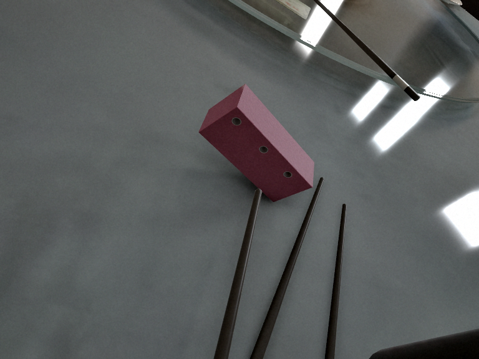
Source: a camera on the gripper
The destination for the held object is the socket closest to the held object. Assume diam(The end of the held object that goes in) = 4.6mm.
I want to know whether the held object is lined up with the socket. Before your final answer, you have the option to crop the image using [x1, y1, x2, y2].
[200, 130, 320, 250]
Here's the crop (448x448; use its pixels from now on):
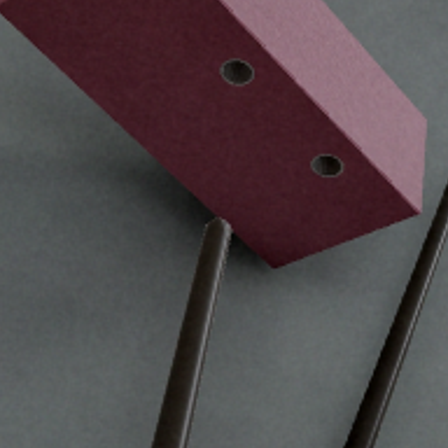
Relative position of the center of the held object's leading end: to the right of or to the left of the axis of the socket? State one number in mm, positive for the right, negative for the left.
2.7
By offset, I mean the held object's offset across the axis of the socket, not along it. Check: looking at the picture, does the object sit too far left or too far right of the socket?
Too far right
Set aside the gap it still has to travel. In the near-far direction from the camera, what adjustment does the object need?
Move it nearer the camera.
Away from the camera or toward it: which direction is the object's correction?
Toward the camera.
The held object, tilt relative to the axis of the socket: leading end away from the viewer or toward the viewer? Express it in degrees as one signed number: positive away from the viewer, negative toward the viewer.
4.2
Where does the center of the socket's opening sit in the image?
(237,72)
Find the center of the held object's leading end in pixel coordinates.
(219,224)
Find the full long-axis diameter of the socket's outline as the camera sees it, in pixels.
30
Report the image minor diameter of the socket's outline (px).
22
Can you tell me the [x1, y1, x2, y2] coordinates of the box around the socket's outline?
[222, 61, 252, 83]
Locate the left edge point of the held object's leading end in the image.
(206,221)
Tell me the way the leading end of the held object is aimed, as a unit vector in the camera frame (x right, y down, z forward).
[0.20, -0.67, 0.71]
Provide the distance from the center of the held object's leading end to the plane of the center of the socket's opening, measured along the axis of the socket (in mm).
34.5
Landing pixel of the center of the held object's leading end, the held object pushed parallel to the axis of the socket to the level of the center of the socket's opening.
(248,88)
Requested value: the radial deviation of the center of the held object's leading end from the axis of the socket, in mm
4.3
